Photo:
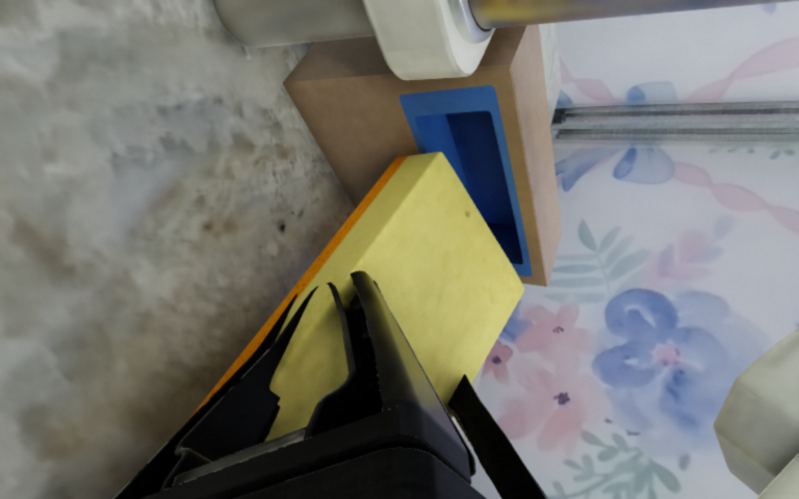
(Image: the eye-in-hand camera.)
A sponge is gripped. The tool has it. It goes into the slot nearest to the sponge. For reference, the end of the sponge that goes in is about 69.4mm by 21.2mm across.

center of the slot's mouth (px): (475, 198)
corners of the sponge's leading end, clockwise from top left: (396, 152), (443, 150), (528, 288), (484, 278)
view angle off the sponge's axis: 62.2°
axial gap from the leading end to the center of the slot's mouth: 4.6 mm
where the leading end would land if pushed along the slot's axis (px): (470, 215)
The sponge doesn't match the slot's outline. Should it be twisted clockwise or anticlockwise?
clockwise
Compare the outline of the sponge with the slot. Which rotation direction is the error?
Counterclockwise
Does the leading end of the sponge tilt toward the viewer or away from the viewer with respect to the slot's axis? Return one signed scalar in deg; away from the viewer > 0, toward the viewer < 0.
-7.2
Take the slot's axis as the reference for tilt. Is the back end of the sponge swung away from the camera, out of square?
Yes
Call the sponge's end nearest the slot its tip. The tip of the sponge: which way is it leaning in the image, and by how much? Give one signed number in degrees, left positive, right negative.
-10.9°
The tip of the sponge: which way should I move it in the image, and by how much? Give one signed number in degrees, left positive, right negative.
10.9°
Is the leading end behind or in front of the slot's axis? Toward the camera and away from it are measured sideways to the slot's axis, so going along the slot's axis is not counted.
behind
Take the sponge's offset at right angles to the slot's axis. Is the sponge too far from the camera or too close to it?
Too far from the camera, by 9.5 mm.
